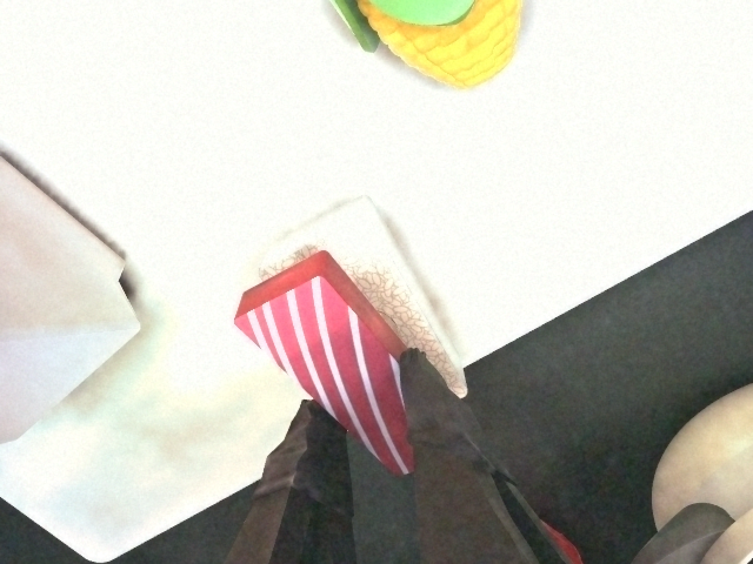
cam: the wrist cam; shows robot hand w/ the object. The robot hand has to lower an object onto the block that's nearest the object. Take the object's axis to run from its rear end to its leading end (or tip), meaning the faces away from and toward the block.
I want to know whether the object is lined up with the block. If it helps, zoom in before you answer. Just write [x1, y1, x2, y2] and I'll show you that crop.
[160, 130, 570, 540]
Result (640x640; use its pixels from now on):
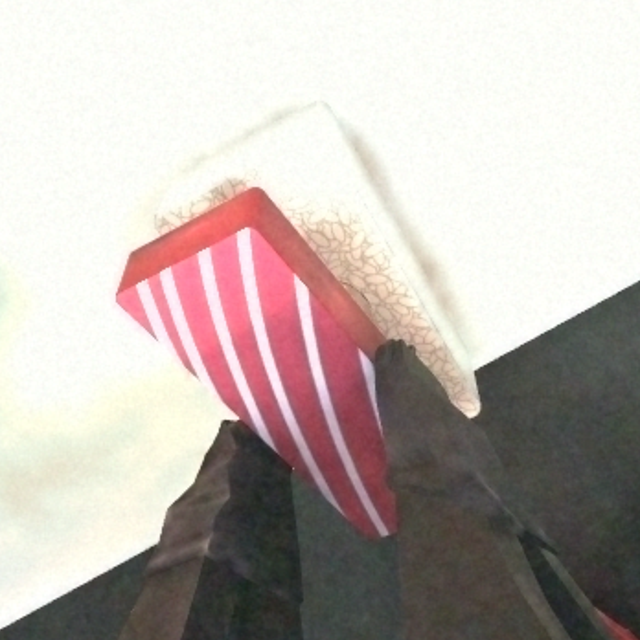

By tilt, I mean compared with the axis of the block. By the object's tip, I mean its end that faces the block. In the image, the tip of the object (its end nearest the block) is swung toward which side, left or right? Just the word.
left

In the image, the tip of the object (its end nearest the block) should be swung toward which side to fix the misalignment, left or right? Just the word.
right

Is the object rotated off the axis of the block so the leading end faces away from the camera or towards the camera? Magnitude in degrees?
12° towards

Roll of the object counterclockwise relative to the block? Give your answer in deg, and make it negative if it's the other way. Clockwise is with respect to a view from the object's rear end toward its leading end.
3

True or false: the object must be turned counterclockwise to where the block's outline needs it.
False

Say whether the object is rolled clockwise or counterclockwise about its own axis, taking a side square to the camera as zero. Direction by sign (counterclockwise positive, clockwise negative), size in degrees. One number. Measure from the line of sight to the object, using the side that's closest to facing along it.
34

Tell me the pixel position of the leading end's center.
(323, 363)

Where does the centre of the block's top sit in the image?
(325, 322)

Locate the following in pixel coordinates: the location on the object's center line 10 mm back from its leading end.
(321, 407)

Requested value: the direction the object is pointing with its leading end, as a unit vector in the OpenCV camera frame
[0.01, -0.61, 0.79]

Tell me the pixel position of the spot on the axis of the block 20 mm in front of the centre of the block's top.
(321, 383)

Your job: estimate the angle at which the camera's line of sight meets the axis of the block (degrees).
32

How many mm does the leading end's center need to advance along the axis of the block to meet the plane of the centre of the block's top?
13.9 mm

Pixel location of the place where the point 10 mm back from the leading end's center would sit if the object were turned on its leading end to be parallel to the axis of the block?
(320, 397)

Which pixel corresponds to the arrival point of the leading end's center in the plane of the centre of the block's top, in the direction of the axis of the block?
(326, 322)
